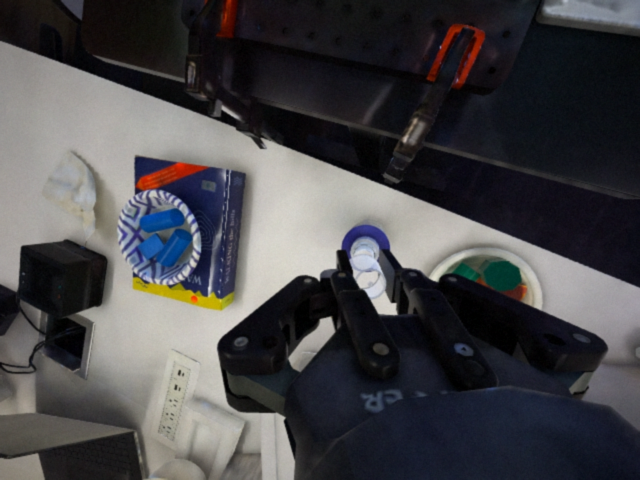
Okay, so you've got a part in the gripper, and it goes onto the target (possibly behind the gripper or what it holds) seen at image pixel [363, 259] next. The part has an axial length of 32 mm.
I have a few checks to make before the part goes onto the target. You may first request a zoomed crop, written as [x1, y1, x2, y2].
[310, 210, 410, 310]
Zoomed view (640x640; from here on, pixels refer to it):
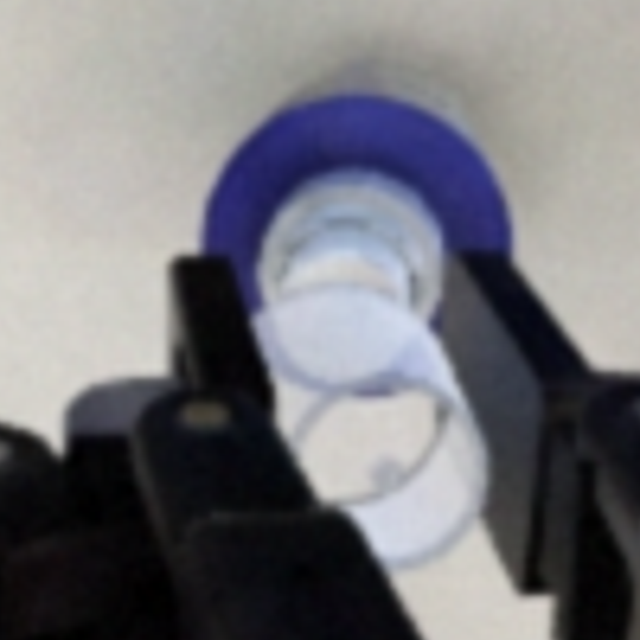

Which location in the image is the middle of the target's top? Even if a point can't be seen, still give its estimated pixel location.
(341, 318)

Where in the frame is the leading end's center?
(334, 394)

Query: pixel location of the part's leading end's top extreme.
(336, 281)

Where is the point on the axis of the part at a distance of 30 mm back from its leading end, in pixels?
(383, 470)

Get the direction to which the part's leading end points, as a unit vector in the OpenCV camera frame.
[0.02, -0.10, 0.99]

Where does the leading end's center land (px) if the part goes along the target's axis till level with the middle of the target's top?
(343, 339)

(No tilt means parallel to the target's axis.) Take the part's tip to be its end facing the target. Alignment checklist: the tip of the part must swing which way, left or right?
right

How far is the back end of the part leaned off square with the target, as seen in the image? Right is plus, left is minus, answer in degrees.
11°

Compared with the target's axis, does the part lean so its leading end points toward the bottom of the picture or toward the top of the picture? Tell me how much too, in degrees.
down, 2°

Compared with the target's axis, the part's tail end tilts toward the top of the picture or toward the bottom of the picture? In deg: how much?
up, 2°

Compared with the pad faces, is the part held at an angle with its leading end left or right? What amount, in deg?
right, 2°

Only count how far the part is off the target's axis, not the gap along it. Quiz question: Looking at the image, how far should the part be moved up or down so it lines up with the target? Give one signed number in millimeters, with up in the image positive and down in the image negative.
+2.7 mm
